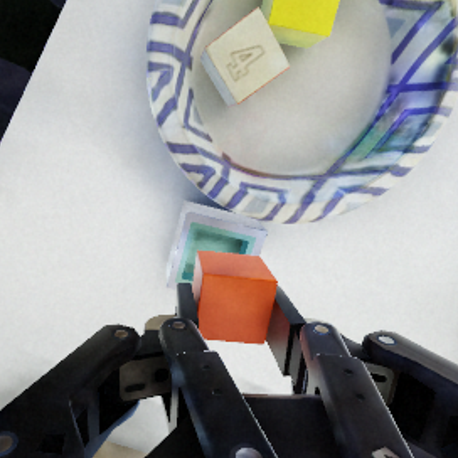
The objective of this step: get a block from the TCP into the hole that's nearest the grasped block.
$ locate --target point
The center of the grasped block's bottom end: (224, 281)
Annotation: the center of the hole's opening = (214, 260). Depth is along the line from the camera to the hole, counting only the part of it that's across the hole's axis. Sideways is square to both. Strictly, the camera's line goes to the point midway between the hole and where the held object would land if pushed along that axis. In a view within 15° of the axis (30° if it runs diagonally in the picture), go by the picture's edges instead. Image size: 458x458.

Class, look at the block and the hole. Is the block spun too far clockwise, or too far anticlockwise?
anticlockwise
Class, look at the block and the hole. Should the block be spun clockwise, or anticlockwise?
clockwise
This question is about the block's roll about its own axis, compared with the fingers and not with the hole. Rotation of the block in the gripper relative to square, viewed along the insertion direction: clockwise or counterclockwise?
Clockwise
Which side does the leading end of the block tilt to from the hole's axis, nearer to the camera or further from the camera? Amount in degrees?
0.3° nearer
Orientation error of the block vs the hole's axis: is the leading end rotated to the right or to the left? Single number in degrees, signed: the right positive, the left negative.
0.1
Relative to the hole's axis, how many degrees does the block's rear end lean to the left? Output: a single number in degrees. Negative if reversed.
0.1
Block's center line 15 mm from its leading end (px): (229, 294)
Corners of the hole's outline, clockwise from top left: (195, 228), (249, 241), (233, 290), (181, 278)
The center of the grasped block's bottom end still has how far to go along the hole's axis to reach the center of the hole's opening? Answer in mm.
Unclear from this far: roughly 23 to 45 mm. A closer look would help.
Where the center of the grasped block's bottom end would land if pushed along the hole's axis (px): (215, 259)
